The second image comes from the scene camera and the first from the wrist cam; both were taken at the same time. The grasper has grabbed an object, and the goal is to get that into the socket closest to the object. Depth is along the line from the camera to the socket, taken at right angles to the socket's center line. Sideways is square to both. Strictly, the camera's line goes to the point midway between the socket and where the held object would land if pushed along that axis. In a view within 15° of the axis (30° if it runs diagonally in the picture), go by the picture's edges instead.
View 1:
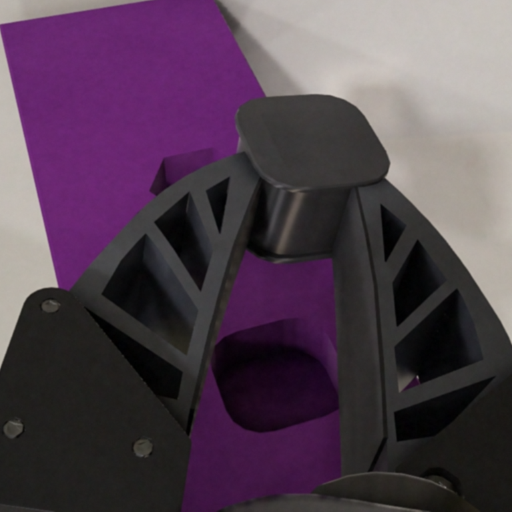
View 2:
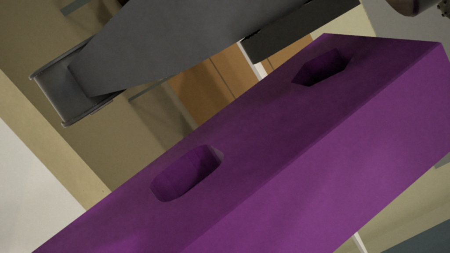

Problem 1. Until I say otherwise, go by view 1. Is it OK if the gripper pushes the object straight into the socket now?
Not yet. Tilt the object's rear end 10° left, pivoting on its leading end. Move the object 2.2 mm left and 12.5 mm towards the camera. Then slide it straight in.

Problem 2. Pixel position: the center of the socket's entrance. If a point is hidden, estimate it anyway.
(279, 372)

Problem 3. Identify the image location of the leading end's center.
(292, 216)

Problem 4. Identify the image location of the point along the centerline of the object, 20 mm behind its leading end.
(311, 141)

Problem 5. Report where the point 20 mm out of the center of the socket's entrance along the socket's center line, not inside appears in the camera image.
(280, 313)

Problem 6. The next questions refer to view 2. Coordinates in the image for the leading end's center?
(99, 107)

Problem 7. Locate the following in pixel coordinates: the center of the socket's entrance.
(185, 171)

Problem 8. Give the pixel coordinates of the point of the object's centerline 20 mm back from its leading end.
(65, 57)

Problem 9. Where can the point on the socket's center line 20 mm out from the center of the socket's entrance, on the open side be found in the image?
(155, 127)

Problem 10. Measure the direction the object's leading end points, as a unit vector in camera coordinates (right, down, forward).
[0.52, 0.83, 0.21]

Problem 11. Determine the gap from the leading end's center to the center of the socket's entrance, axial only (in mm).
35.6 mm

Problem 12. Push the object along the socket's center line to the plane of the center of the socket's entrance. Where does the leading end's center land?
(155, 185)

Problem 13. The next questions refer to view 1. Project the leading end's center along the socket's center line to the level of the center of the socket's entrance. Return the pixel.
(289, 327)

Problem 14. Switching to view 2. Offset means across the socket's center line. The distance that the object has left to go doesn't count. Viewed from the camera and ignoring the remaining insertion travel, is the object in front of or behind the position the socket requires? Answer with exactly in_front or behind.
behind

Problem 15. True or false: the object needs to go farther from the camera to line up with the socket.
False
